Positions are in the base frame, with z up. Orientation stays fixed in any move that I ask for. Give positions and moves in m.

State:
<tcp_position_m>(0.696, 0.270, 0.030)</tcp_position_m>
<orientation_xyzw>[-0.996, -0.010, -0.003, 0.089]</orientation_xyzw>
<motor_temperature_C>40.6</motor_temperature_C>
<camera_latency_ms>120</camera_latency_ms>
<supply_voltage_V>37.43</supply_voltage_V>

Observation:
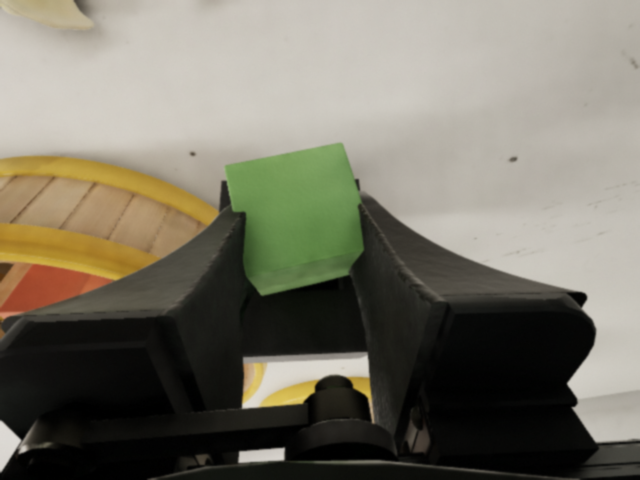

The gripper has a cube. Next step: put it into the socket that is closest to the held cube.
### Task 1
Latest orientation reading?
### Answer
[-0.996, -0.010, -0.003, 0.089]
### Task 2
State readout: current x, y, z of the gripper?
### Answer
(0.696, 0.270, 0.030)
